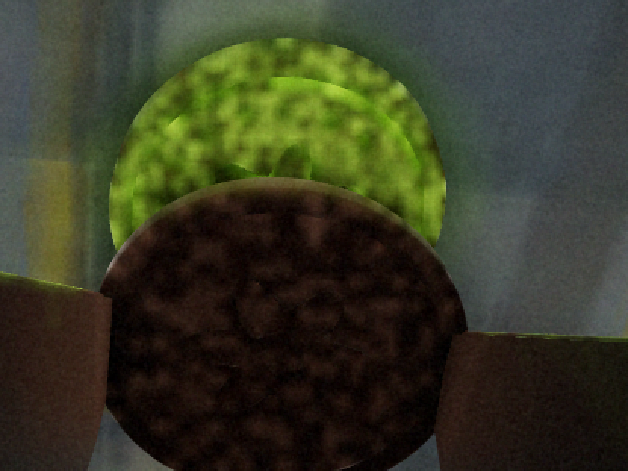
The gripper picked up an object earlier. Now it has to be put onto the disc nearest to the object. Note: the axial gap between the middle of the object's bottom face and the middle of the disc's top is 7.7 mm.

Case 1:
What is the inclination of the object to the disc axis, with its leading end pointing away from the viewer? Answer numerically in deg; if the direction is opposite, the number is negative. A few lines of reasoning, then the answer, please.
If it were straight, the object would be seen about 41° from end-on
It's seen about 30° from end-on
Its tail end leans 41 - 30 = 11° toward the viewer, so its leading end points away from the viewer
Final answer: +11
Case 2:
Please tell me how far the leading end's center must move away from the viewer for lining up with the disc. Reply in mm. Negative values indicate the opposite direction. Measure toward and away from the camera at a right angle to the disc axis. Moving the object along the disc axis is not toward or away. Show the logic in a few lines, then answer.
Leading end at (279,332), disc at (275,220)
Gap along the axis ≈ 7.7 mm
Pushed straight on, it lands at (278,295)
Its miss has a component of 74.6 px away from the viewer
Scale that way ≈ 5.99 px/mm
Offset = 74.6 / 5.99 = 12.5 mm
Final answer: -12.5
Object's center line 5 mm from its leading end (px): (280,352)
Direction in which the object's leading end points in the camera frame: [-0.02, -0.34, 0.94]
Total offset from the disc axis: 12.5 mm
